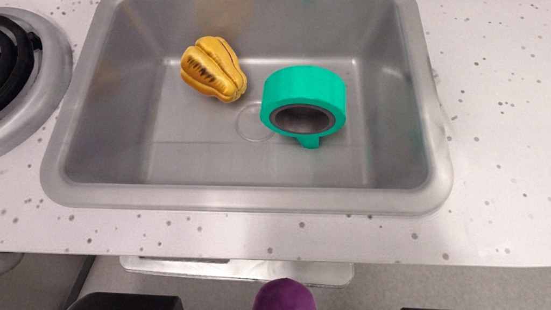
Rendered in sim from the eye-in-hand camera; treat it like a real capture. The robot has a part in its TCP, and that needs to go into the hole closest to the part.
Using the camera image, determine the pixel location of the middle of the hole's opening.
(301, 120)
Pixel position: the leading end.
(286, 277)
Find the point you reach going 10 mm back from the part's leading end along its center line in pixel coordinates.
(285, 296)
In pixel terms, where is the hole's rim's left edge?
(274, 119)
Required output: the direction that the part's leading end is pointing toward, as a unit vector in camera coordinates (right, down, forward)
[0.09, -0.94, 0.32]
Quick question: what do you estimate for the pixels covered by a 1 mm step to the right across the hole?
1.4
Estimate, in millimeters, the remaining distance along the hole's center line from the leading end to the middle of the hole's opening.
102 mm
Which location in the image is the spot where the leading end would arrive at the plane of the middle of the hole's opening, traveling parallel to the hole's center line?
(298, 120)
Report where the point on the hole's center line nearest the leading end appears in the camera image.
(290, 277)
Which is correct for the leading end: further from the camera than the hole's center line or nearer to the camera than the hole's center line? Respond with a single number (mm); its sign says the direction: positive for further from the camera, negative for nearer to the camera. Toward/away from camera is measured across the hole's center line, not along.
-1
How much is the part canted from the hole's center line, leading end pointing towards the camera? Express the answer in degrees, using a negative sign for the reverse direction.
0
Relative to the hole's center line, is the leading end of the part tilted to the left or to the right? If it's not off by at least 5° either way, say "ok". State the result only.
ok
